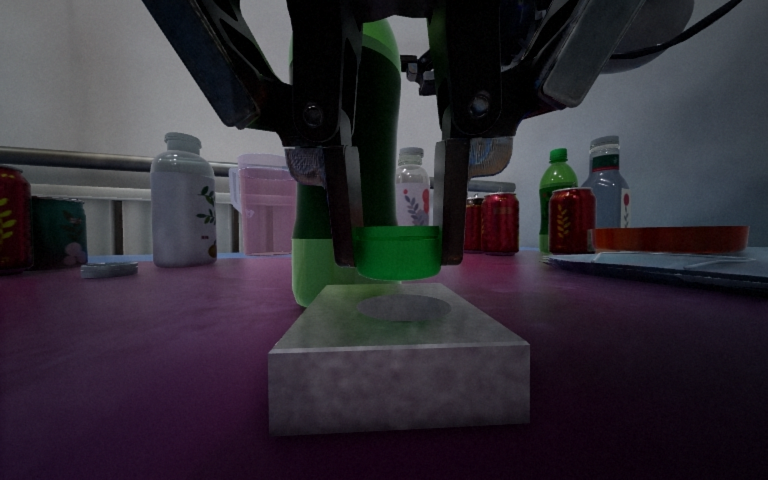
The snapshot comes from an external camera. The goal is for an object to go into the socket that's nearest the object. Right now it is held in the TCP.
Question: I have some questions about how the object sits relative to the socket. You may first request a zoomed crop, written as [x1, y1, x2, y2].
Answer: [300, 190, 500, 390]
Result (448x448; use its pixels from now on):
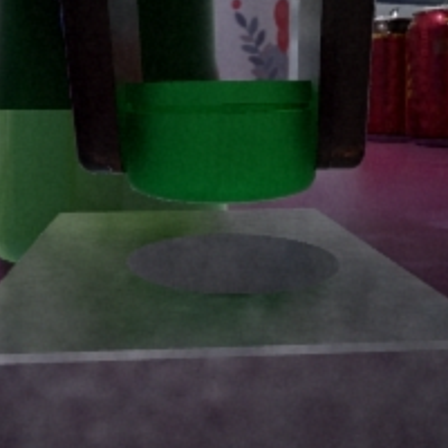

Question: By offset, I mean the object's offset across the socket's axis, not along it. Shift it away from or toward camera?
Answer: Toward

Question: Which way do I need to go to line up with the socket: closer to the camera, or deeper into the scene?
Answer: Closer to the camera.
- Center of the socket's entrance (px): (231,258)
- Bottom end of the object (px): (220,187)
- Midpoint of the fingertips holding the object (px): (219,150)
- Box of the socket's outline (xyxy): [127, 233, 339, 294]
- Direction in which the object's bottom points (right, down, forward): [0.02, 1.00, 0.04]
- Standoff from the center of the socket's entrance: 9 mm
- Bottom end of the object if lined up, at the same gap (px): (231,195)
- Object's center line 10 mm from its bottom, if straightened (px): (219,123)
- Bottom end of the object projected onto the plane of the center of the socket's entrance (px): (220,245)
